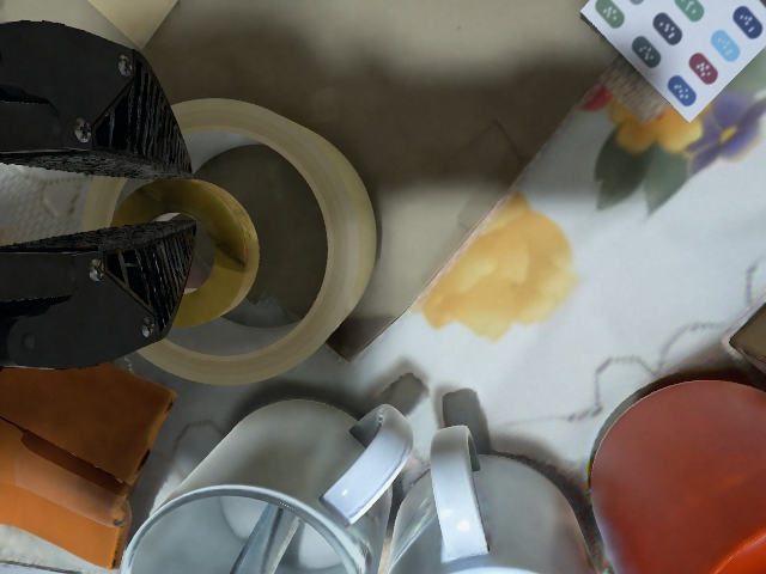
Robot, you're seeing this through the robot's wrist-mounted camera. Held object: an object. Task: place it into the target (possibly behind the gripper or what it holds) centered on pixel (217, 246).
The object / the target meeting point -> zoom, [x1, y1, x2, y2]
[0, 60, 470, 530]
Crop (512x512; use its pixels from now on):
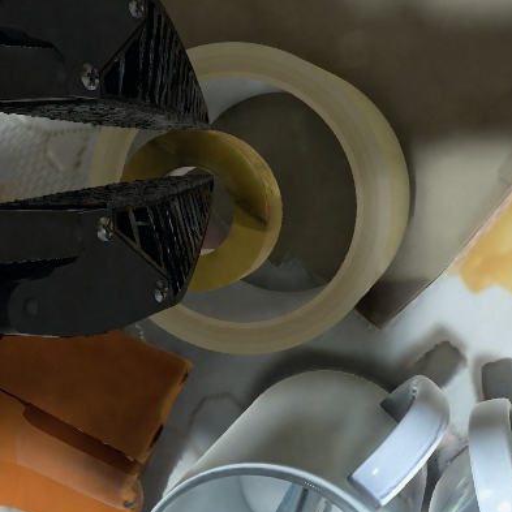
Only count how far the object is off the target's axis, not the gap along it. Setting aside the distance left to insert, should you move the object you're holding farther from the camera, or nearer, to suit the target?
Nearer
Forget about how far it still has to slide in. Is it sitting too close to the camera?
No
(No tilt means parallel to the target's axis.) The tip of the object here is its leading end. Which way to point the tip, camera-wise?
Away from the camera.
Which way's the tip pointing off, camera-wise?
Toward the camera.
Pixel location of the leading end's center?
(209, 208)
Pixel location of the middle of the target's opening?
(236, 203)
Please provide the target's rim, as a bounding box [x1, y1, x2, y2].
[120, 78, 356, 322]
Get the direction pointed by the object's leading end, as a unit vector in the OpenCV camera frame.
[0.16, -0.15, 0.98]
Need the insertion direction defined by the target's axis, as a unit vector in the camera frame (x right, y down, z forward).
[0.11, -0.14, 0.98]
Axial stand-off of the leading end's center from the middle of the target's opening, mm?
4.1 mm
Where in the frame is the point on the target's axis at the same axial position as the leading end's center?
(231, 204)
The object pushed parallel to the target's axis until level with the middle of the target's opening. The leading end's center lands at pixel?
(215, 207)
